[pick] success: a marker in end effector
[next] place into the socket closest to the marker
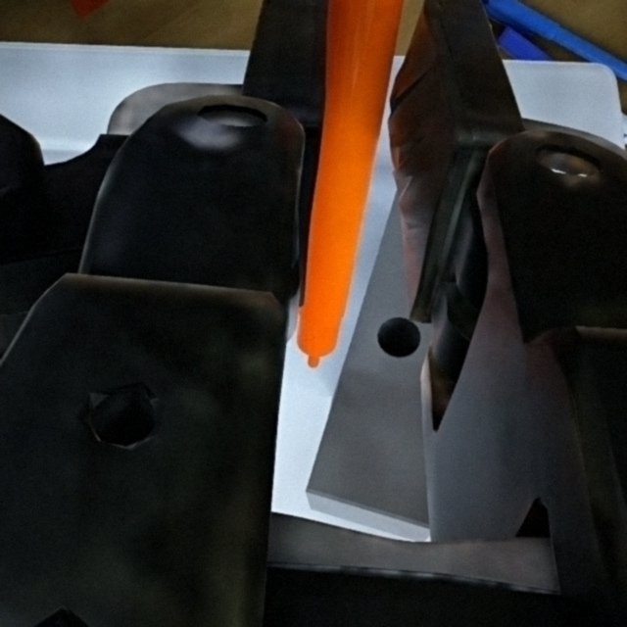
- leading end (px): (312, 365)
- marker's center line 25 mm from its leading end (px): (323, 292)
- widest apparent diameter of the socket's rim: 43 px
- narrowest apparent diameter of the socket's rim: 39 px
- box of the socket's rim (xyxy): [377, 317, 420, 357]
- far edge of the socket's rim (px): (399, 317)
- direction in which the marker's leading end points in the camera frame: [-0.08, 0.59, 0.80]
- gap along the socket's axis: 2.2 mm
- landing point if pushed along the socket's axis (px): (313, 369)

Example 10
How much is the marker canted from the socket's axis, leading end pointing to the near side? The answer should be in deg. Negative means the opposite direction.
13

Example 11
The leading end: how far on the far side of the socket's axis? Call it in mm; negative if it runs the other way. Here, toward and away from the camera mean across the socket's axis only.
-8.1

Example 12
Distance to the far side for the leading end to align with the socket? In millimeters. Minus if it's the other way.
8.1

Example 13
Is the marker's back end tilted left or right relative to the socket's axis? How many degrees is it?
6° right

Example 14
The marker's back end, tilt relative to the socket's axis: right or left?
right

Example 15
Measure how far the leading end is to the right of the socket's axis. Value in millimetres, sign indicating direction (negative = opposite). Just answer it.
-18.1

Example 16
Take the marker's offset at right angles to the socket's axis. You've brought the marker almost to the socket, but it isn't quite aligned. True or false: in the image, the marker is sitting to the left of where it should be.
True
